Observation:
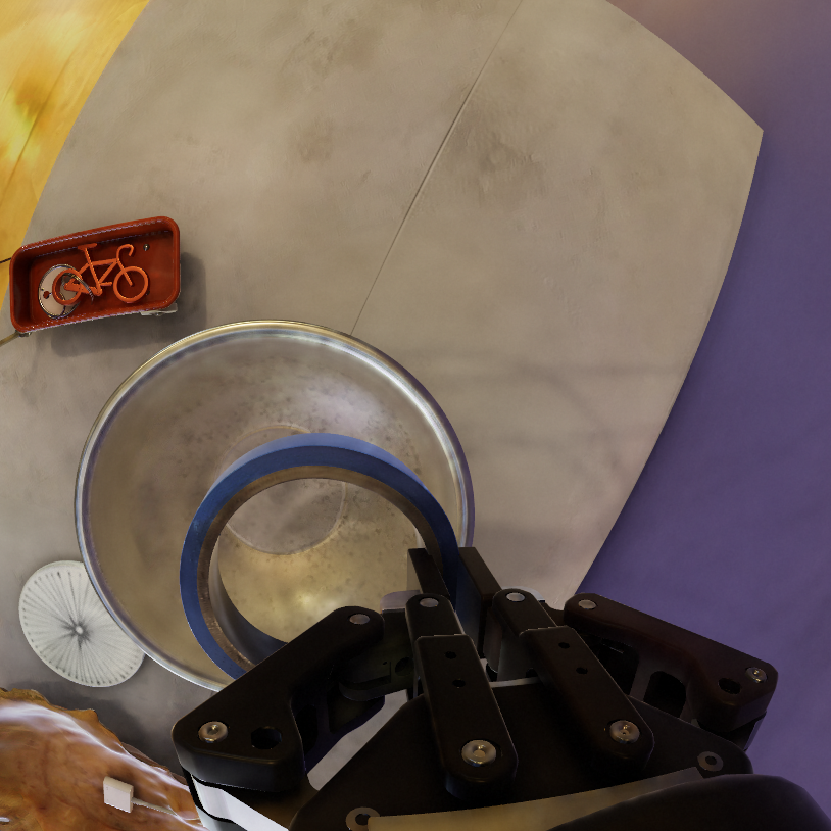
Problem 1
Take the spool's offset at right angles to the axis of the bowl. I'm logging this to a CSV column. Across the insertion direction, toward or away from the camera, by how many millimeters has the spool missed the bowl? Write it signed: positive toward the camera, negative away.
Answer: 13
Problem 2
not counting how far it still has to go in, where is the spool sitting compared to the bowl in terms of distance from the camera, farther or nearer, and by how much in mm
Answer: nearer, 13 mm
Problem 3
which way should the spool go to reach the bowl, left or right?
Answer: left
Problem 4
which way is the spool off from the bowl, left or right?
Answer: right
